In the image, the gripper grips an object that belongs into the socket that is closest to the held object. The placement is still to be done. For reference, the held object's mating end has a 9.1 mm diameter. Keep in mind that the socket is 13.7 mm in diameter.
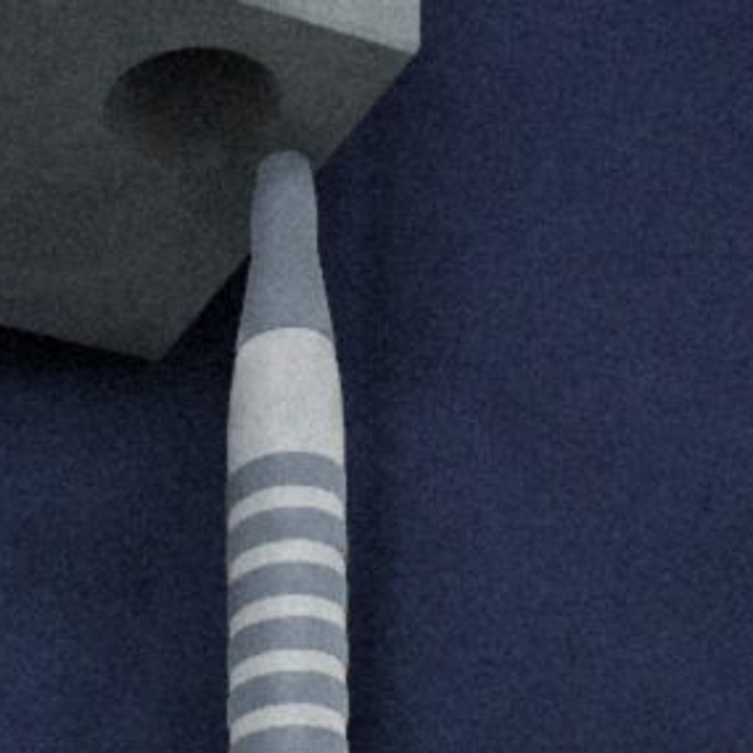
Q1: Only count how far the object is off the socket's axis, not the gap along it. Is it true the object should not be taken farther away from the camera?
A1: Yes
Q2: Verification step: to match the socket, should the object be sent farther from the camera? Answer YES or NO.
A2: NO
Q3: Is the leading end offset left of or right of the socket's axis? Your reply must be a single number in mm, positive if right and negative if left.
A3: +7
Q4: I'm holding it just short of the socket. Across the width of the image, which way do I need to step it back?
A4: To the left.
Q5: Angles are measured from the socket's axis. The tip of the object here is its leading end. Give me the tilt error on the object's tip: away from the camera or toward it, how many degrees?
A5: Away from the camera, 2°
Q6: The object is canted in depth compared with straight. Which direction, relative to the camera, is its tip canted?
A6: Away from the camera
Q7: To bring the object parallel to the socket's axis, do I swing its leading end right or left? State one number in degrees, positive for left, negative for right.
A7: -1
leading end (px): [283, 160]
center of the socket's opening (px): [192, 112]
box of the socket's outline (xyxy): [100, 47, 284, 172]
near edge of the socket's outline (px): [190, 47]
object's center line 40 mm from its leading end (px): [288, 694]
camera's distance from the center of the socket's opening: 19.5 cm
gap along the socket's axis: 2 mm
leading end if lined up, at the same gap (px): [192, 140]
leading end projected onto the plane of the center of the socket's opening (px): [283, 132]
